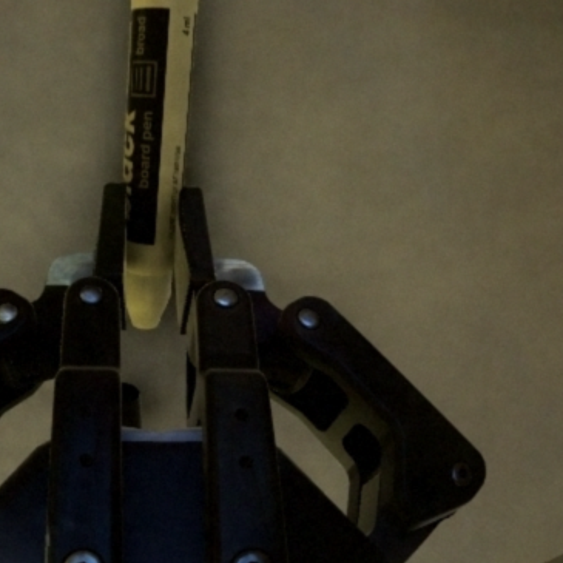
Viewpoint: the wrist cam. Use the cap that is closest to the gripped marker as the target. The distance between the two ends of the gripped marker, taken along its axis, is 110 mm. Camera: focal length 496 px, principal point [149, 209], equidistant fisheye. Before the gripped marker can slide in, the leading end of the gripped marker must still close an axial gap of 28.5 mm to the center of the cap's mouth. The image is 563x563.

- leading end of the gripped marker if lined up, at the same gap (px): [118, 319]
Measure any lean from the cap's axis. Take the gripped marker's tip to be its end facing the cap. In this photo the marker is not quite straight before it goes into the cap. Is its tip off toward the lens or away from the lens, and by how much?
Away from the lens, 2°
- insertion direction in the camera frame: [-0.03, 0.98, 0.21]
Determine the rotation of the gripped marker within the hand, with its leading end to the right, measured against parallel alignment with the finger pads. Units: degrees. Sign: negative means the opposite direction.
-1
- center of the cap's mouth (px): [118, 394]
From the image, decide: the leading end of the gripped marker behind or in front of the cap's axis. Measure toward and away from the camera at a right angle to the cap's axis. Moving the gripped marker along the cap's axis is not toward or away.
in front
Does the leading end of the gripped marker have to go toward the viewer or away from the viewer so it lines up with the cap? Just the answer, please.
away
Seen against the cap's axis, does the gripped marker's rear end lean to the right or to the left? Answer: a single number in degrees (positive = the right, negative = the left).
2
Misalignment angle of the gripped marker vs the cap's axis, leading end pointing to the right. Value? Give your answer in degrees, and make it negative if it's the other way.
-2
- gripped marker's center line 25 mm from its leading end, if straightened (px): [146, 246]
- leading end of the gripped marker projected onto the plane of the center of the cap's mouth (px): [142, 398]
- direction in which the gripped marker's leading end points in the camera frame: [-0.06, 0.97, 0.24]
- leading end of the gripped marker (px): [144, 323]
